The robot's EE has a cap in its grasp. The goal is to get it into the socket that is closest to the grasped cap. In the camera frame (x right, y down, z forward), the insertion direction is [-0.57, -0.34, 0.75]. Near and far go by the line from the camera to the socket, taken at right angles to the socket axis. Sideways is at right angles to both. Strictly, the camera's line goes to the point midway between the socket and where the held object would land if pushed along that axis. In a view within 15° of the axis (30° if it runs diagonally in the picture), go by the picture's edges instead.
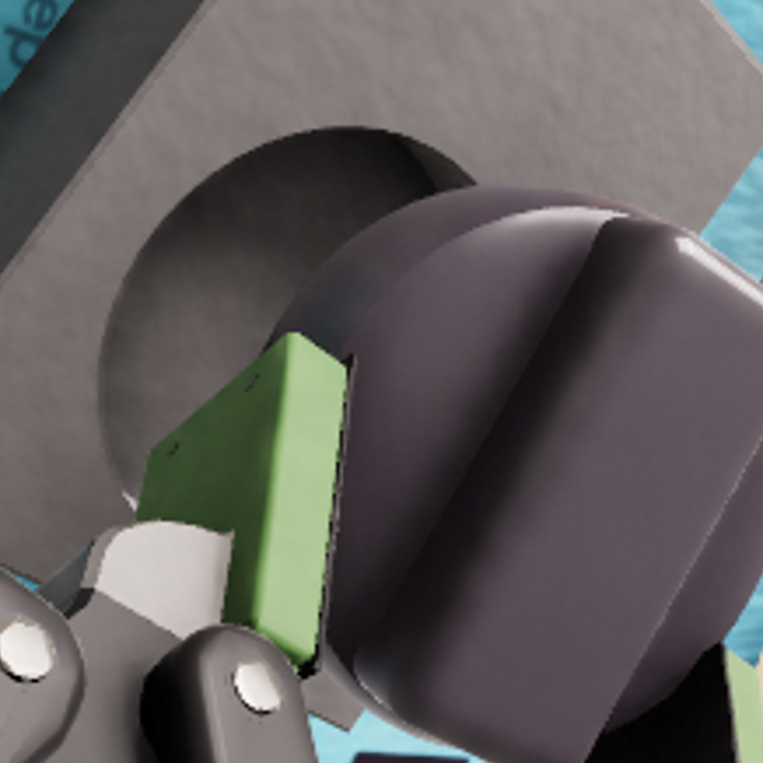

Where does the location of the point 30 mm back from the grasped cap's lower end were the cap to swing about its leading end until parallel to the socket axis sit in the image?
(659, 567)
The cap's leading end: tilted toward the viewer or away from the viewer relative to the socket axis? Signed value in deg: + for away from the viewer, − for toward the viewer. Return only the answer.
14
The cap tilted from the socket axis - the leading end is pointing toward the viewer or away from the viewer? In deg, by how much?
away, 14°
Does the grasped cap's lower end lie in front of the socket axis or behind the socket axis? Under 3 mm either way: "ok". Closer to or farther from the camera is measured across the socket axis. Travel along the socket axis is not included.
ok
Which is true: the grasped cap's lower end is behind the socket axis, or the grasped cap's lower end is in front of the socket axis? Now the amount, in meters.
behind, 0.0005 m
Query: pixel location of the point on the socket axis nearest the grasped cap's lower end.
(479, 469)
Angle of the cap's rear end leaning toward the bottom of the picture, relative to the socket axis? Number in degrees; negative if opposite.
-4
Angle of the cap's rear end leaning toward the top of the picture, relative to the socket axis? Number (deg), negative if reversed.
4
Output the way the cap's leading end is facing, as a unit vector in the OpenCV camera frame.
[-0.45, -0.15, 0.88]
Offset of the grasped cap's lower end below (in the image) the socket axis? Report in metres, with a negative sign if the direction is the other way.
-0.0026
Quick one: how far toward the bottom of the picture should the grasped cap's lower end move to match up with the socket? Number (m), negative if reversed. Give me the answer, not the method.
0.0026
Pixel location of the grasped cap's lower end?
(495, 453)
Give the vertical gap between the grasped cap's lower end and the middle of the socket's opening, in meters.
0.0374 m
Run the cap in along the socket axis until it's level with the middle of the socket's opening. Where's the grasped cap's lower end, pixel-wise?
(340, 344)
